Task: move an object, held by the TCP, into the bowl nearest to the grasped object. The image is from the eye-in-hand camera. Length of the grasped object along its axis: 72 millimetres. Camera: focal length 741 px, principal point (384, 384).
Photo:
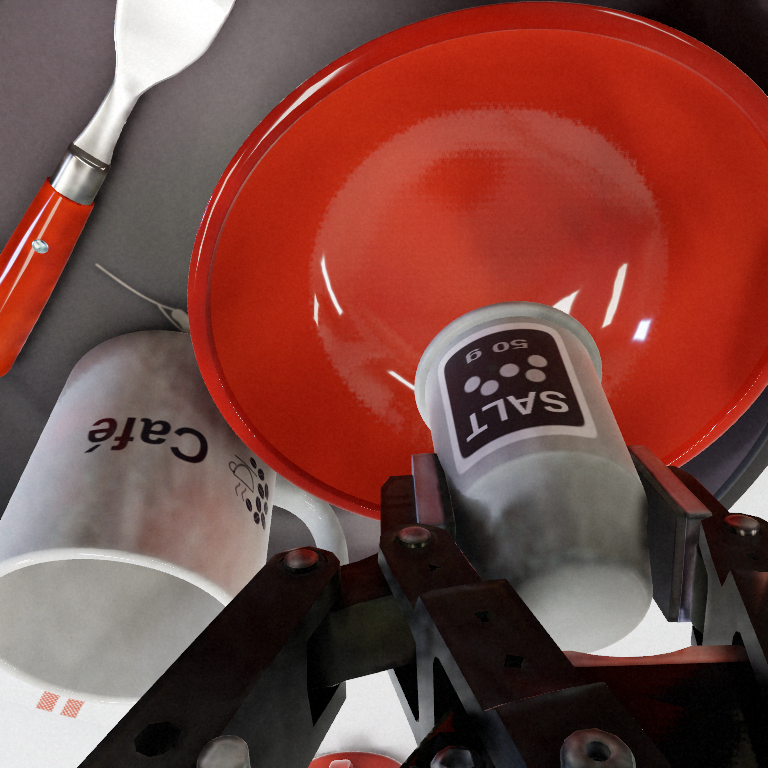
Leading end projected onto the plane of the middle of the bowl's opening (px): (497, 341)
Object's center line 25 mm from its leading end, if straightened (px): (522, 450)
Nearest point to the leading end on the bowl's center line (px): (503, 375)
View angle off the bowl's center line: 37.9 degrees
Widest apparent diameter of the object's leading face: 186 px
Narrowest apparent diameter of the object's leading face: 148 px
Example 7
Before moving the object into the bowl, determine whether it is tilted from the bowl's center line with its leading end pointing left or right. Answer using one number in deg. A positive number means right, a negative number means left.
-1.7
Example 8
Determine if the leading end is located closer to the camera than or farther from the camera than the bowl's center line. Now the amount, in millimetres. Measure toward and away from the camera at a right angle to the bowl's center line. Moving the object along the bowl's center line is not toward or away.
1 mm farther
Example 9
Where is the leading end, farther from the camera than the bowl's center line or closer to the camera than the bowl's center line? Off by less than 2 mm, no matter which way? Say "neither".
neither
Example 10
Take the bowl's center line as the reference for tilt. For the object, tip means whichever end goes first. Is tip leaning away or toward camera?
away
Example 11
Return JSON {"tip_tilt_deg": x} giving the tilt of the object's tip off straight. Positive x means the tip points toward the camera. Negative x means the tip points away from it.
{"tip_tilt_deg": -4.8}
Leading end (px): (506, 378)
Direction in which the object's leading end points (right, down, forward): [-0.03, -0.58, 0.82]
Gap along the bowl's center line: 15 mm
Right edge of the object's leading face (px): (597, 356)
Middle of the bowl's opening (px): (495, 338)
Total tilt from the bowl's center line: 5.1 degrees
